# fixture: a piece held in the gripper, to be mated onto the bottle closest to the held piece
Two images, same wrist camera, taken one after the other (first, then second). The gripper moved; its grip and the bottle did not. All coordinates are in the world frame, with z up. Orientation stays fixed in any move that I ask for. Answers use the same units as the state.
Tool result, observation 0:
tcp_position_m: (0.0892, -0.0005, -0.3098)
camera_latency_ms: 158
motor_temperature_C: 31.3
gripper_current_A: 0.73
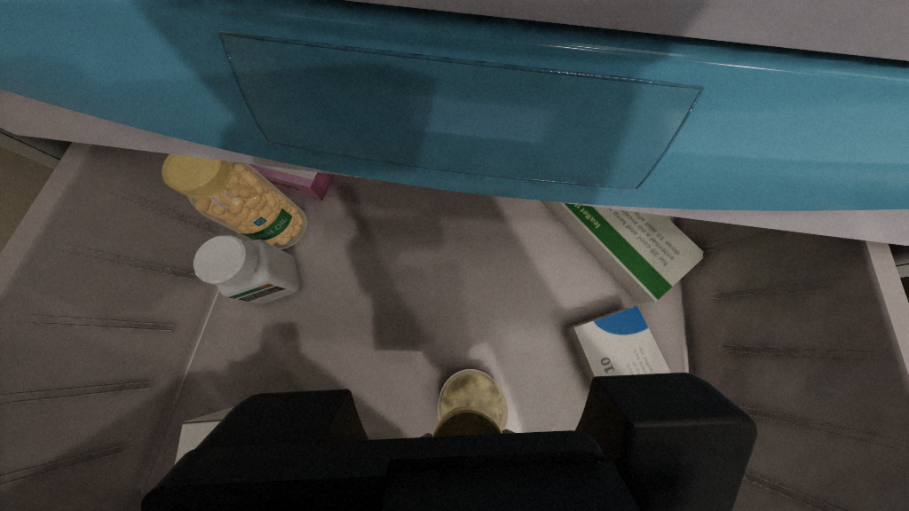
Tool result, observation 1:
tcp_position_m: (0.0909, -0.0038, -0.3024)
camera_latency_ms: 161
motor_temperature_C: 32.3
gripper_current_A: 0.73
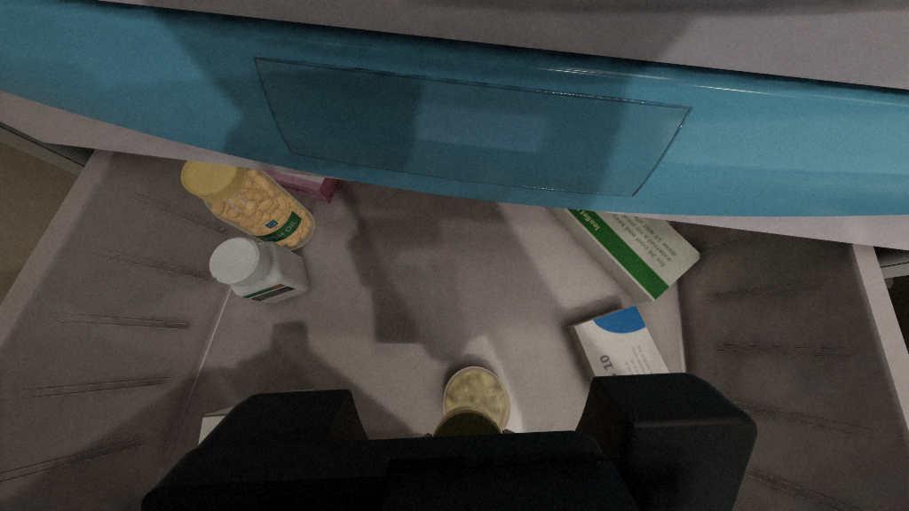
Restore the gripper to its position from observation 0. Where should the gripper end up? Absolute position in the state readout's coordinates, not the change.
(0.0892, -0.0005, -0.3098)
